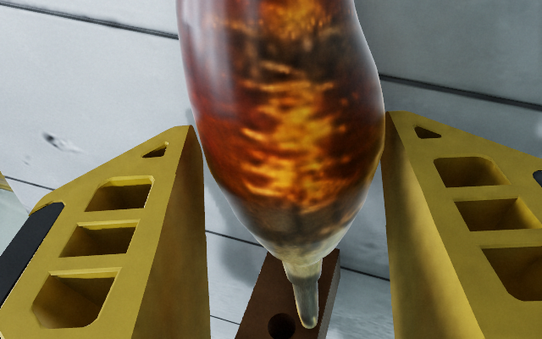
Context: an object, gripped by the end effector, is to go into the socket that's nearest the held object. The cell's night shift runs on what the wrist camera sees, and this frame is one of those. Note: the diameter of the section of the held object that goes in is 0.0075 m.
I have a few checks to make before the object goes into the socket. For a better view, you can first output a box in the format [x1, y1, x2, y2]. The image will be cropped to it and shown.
[240, 209, 370, 339]
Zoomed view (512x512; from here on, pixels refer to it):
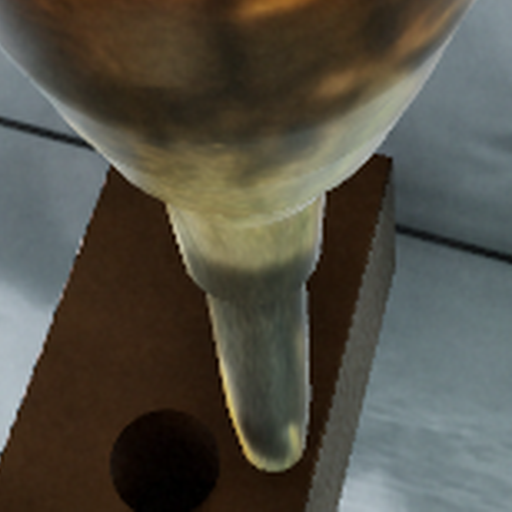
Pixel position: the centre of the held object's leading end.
[274, 446]
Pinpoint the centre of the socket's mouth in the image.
[164, 462]
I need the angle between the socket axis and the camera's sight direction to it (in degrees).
25
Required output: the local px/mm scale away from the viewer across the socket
10.8
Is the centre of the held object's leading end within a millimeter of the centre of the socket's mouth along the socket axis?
yes
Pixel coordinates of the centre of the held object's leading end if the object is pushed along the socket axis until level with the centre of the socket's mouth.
[274, 450]
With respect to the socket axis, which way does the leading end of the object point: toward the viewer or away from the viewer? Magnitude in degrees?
6° toward
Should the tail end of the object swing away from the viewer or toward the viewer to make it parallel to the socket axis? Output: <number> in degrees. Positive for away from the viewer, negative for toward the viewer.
-6
